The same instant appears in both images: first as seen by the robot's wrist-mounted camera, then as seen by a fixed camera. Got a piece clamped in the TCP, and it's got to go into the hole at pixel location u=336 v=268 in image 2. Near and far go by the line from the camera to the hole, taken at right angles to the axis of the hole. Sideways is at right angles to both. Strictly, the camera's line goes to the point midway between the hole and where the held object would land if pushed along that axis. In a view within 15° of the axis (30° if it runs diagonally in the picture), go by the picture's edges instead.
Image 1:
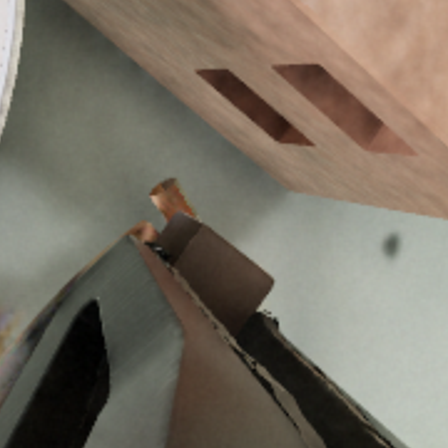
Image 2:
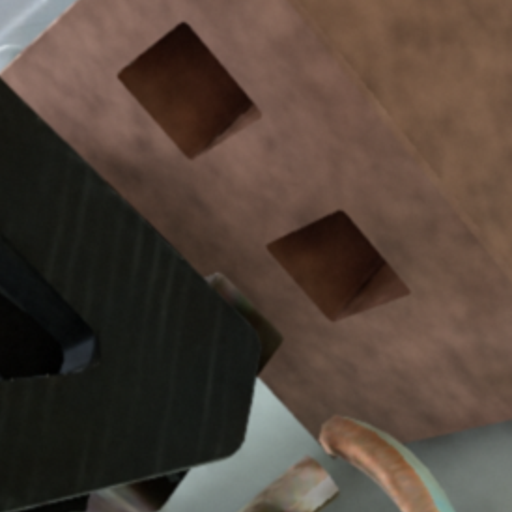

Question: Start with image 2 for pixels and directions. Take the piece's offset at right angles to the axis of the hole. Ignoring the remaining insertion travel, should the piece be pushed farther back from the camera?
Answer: Yes.

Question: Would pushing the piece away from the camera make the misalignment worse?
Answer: No

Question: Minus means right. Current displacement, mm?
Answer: 5.1 mm

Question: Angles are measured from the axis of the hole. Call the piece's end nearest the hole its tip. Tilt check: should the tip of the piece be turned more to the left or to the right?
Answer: right

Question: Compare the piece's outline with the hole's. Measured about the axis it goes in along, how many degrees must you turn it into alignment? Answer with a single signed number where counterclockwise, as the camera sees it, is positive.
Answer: +3 degrees

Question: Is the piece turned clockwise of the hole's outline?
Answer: Yes.

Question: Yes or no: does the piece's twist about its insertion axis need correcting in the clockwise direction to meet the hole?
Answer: No
